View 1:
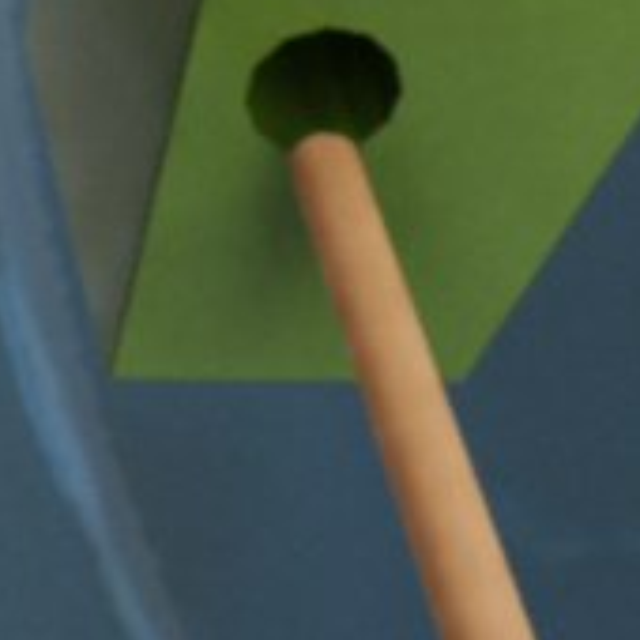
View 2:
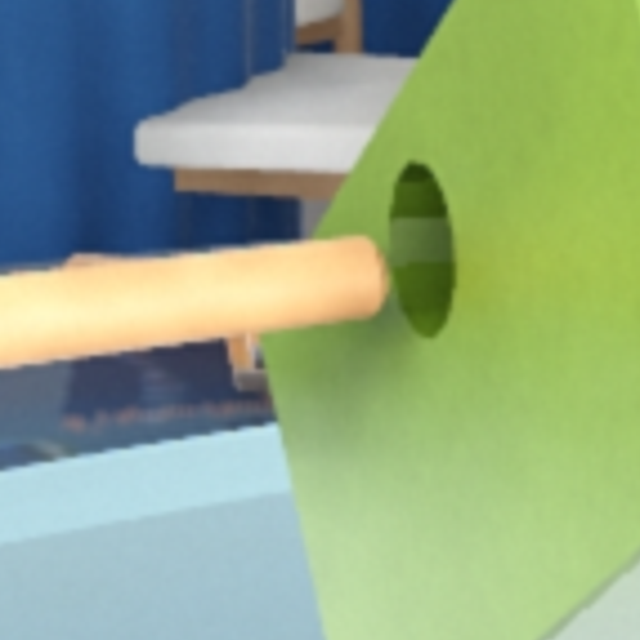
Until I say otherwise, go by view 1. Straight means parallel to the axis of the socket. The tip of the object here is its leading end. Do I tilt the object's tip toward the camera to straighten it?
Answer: No.

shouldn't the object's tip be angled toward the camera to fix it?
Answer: no

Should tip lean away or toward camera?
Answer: away

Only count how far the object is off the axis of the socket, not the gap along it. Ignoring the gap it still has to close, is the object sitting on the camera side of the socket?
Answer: No

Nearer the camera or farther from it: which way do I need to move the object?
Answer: Nearer the camera.

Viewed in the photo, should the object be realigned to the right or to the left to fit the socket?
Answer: Right

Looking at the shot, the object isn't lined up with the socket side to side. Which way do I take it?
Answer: Right
